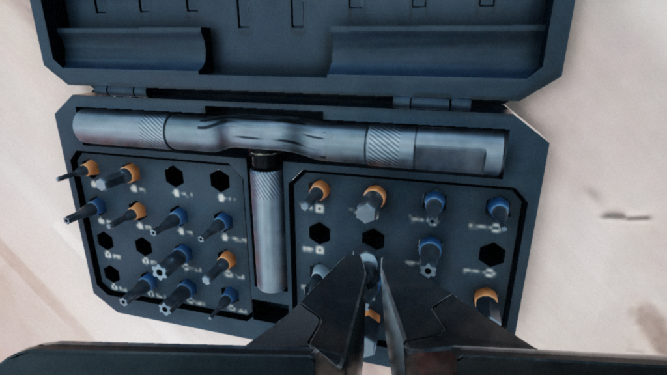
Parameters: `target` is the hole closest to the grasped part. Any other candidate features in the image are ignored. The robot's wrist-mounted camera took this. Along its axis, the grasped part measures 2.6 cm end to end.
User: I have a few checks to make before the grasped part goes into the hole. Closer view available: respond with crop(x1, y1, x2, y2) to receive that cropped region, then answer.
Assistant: crop(300, 200, 450, 350)
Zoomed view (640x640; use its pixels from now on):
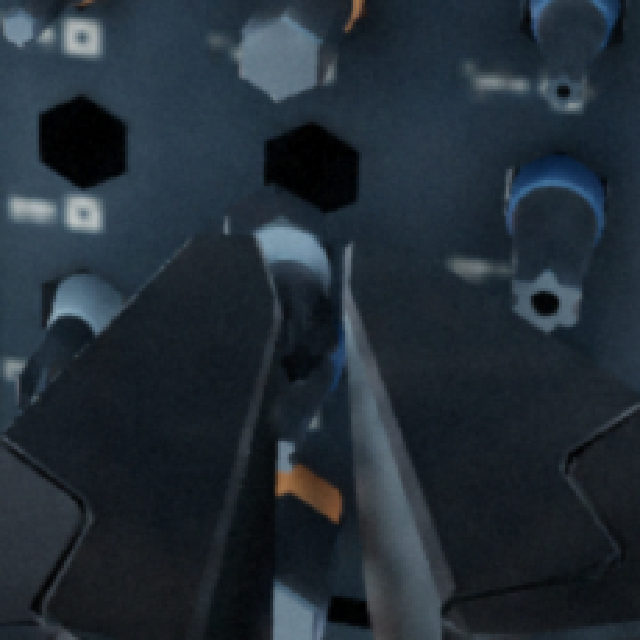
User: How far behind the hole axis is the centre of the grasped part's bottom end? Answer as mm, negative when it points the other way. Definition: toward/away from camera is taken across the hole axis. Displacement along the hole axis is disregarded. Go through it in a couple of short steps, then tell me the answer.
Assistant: Leading end at (271,232), hole at (312,171)
Gap along the axis ≈ 13.7 mm
Pushed straight in, it lands at (308,147)
Its miss has a component of 20.3 px toward the viewer
Scale that way ≈ 11.87 px/mm
Offset = 20.3 / 11.87 = 1.7 mm
Answer: -1.7
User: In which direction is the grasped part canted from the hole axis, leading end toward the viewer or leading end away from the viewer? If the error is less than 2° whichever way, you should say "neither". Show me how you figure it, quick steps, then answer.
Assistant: Leading end at (271,232)
20 mm back along its center line: (293,328)
If it were straight, that would be at (201,394)
The difference has a component of 86.4 px toward the viewer
At about 14.82 px/mm, that's 86.4 / 14.82 = 5.8 mm
Its back end leans asin(5.8 / 20) = 17° that way, so its leading end points away from the viewer
Answer: Away
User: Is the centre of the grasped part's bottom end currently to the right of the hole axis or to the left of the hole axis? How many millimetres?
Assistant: Left, 0.9 mm
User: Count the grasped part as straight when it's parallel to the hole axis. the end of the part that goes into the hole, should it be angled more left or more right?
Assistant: right
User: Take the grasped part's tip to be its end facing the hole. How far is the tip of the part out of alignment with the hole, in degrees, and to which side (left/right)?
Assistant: 9 degrees, left
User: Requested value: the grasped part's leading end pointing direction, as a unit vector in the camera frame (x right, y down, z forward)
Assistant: [0.01, -0.11, 0.99]
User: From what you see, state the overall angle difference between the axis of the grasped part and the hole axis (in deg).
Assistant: 20°
